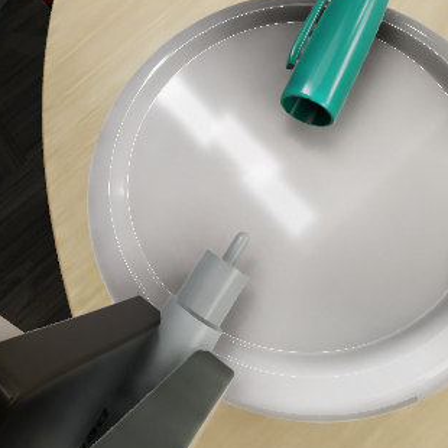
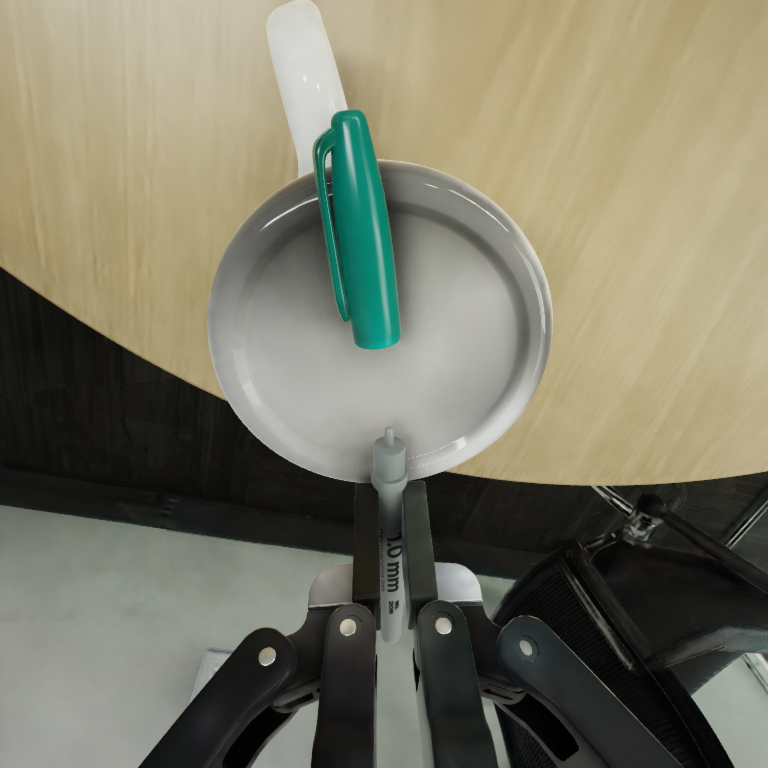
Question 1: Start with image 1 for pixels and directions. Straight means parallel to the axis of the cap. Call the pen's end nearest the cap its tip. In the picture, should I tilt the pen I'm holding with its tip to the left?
Yes
